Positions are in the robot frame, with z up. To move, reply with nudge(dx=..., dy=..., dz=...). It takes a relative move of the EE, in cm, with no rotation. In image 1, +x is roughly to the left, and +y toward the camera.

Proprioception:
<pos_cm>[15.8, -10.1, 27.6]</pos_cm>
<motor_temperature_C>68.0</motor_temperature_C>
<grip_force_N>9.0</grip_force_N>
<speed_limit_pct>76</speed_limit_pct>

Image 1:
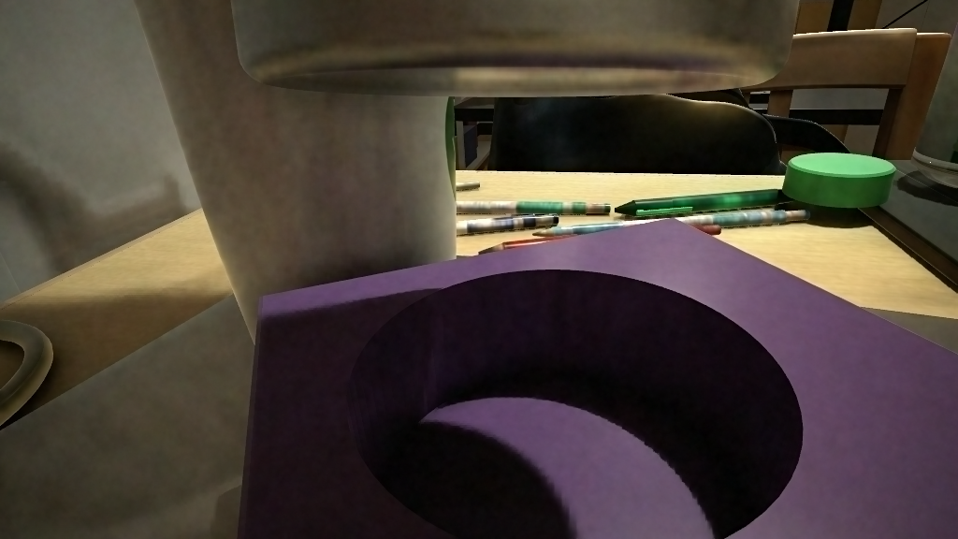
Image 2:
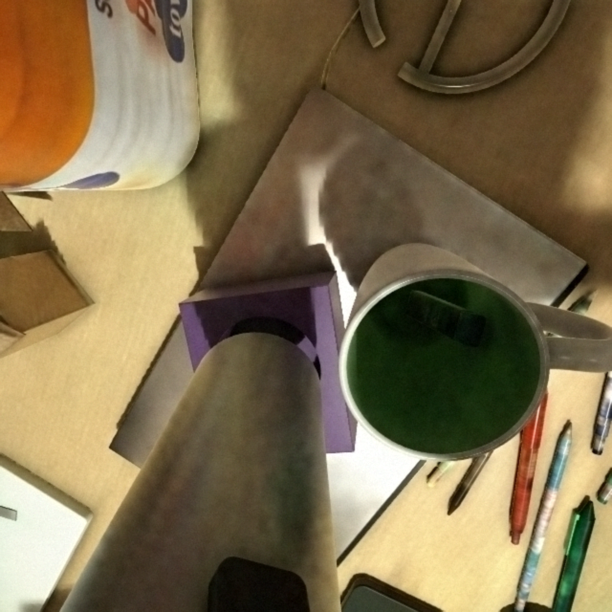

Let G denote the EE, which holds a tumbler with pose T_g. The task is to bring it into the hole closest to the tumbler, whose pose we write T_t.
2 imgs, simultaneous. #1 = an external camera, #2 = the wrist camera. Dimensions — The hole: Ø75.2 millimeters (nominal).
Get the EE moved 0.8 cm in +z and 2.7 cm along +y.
nudge(dx=0.0, dy=2.7, dz=0.8)

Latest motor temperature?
68.0 C
